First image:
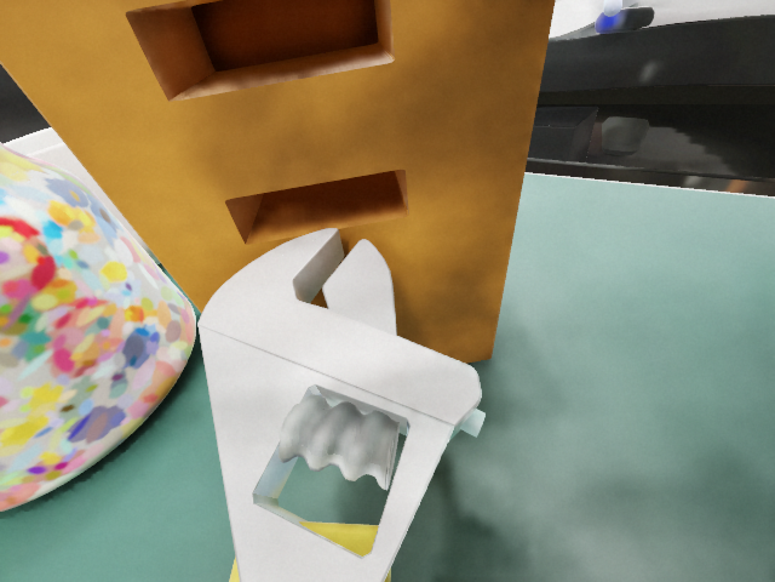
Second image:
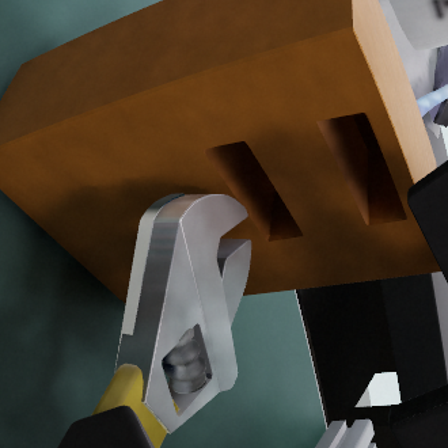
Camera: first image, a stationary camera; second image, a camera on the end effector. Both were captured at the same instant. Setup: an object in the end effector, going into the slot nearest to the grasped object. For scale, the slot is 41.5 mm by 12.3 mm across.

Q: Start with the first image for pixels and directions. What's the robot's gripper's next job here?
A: Tilt the object's rear end 7° to the right and 12° nearer to the camera, pivoting on its leading end. Turn it 4° anticlockwise, as seen from its rear end. Shift the object 3 mm to the left and 8 mm nearer to the camera. Then slide it straight in.
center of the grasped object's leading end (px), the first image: [330, 242]
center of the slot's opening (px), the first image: [321, 209]
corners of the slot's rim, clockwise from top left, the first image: [221, 200], [405, 168], [409, 216], [245, 245]
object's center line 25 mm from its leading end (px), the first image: [312, 330]
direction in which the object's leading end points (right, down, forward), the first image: [0.03, -0.80, 0.60]
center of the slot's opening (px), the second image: [256, 195]
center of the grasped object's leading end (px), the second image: [230, 207]
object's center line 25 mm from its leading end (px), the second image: [195, 272]
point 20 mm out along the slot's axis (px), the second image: [246, 254]
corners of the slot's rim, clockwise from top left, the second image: [202, 150], [244, 139], [304, 236], [267, 242]
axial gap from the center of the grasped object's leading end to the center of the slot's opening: 2 mm
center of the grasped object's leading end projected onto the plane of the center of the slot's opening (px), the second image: [232, 201]
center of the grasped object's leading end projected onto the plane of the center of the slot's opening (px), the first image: [330, 236]

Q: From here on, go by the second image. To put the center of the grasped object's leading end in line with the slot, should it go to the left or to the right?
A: right

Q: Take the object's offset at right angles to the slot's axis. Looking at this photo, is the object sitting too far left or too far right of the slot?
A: It's sitting too far left.
